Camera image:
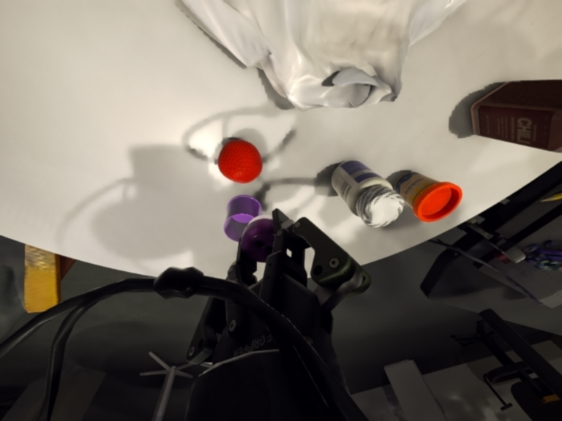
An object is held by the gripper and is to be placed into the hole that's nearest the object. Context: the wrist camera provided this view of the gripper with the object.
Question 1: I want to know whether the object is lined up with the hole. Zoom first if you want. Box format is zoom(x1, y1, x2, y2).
zoom(190, 120, 340, 270)
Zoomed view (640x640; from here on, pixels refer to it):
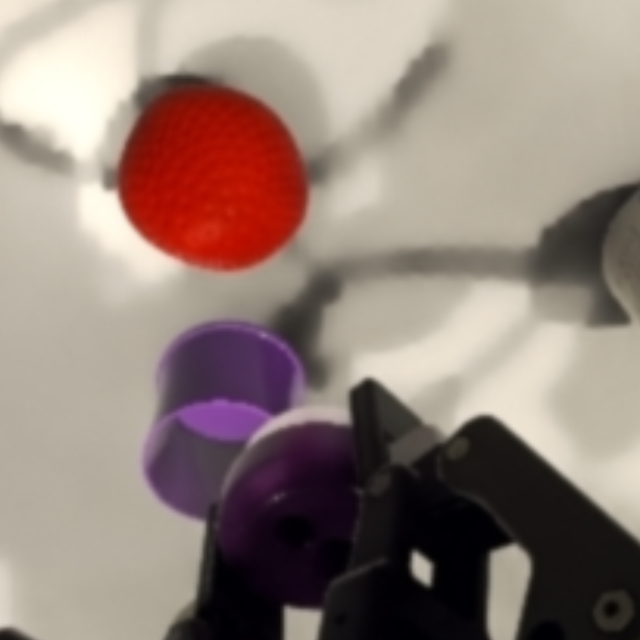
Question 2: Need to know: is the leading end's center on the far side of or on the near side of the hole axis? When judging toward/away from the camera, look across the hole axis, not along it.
Near side
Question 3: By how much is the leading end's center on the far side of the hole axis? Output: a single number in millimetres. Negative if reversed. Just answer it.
-14.6
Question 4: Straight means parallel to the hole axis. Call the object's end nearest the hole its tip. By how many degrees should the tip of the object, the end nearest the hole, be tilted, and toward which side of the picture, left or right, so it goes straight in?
4° to the left
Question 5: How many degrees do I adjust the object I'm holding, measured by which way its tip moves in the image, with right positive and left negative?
-4°
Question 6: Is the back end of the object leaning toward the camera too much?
Yes
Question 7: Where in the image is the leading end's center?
(321, 474)
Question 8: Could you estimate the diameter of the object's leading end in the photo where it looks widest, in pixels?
159
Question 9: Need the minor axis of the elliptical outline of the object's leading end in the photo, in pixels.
129
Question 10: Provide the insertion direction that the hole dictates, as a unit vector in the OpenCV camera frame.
[-0.10, -0.55, 0.83]
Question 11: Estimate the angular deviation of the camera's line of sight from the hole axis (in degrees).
39
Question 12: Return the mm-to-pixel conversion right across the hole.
3.7
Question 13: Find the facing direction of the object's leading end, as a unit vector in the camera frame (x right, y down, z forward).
[-0.05, -0.49, 0.87]
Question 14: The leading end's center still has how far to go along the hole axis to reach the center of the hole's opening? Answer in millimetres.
21.1 mm
